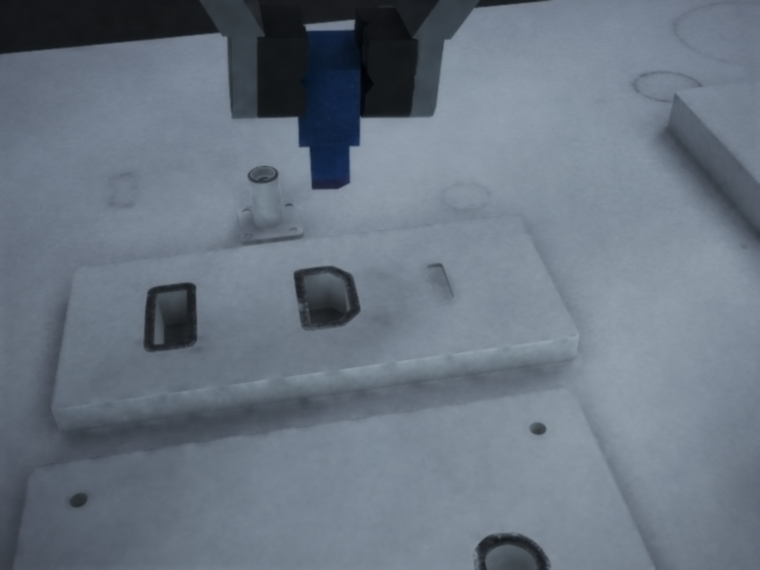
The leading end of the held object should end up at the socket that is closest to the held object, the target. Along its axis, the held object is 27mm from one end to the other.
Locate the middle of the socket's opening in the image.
[327, 296]
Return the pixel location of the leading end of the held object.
[331, 169]
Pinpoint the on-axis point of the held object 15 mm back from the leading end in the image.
[328, 106]
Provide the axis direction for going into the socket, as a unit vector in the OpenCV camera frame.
[0.03, 0.78, 0.63]
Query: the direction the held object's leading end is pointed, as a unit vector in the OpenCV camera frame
[0.01, 0.80, 0.60]
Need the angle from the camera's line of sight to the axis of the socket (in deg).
51
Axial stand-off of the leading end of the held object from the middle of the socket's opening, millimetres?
33.6 mm
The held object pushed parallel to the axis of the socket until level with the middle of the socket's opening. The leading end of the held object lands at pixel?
[340, 288]
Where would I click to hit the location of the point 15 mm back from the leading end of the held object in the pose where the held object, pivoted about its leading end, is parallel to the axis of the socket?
[326, 107]
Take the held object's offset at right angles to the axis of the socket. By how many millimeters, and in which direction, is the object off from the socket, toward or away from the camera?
2.4 mm away from the camera
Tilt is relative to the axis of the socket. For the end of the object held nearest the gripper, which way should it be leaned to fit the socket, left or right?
left
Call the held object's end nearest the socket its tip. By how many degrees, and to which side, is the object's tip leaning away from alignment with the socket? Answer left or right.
2 degrees, left
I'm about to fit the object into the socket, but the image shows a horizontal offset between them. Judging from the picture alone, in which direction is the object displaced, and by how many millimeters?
Right, 3.4 mm.
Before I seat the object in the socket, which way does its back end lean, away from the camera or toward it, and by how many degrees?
Away from the camera, by 2 degrees.
